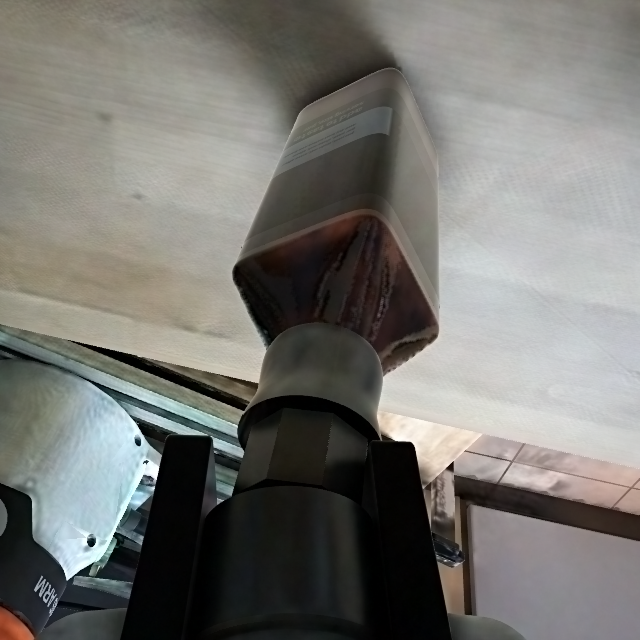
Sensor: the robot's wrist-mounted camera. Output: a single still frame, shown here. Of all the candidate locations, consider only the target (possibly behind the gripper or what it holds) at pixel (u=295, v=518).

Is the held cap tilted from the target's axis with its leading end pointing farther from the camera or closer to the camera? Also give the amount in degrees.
1° farther

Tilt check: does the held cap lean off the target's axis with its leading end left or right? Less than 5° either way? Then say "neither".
Left

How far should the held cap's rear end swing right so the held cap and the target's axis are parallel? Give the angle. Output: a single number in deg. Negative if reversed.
-10
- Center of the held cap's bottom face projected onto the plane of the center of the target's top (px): (294, 510)

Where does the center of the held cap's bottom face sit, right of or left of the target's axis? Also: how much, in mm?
0.5 mm left
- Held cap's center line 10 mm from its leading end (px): (287, 599)

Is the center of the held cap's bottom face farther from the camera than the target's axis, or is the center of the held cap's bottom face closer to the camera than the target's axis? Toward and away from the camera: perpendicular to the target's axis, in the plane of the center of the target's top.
Closer
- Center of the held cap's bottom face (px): (289, 534)
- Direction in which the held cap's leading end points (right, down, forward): [-0.02, -0.66, 0.75]
